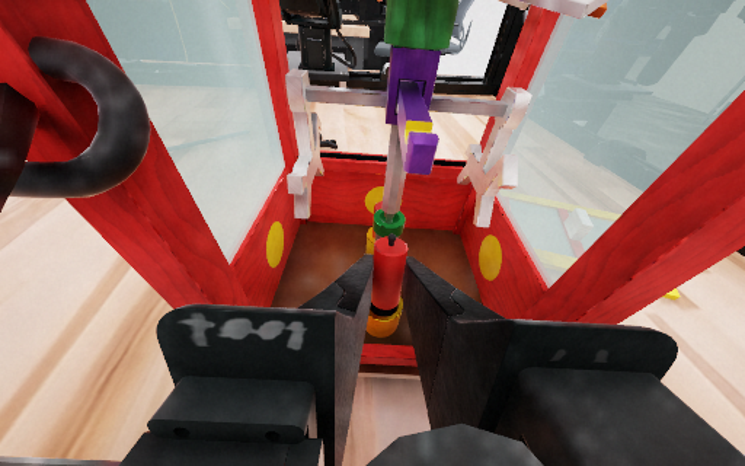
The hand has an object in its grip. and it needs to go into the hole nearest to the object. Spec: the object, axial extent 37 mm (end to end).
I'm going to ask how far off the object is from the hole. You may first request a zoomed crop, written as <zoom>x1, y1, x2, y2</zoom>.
<zoom>310, 190, 460, 340</zoom>
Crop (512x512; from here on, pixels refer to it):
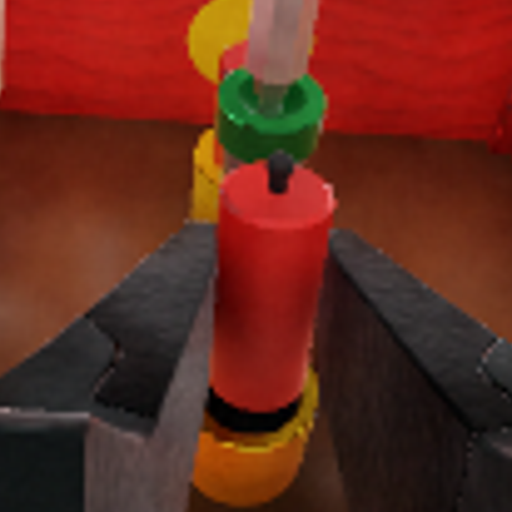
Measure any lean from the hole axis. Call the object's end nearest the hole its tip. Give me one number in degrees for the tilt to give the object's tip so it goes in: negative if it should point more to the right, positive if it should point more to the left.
+2°
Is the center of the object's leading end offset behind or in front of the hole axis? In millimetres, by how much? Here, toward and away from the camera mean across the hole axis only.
0.8 mm in front
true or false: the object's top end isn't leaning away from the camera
false
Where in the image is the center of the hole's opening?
(249, 384)
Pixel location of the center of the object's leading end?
(255, 375)
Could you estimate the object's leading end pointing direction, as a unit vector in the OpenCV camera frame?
[-0.06, 0.85, 0.53]
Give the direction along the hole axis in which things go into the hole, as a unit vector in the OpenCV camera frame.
[-0.06, 0.72, 0.69]
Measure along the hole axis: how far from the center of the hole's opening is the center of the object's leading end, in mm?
4.2 mm
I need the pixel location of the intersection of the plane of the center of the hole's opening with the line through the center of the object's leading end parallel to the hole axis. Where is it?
(252, 390)
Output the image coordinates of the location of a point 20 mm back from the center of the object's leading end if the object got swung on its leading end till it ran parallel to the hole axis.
(270, 289)
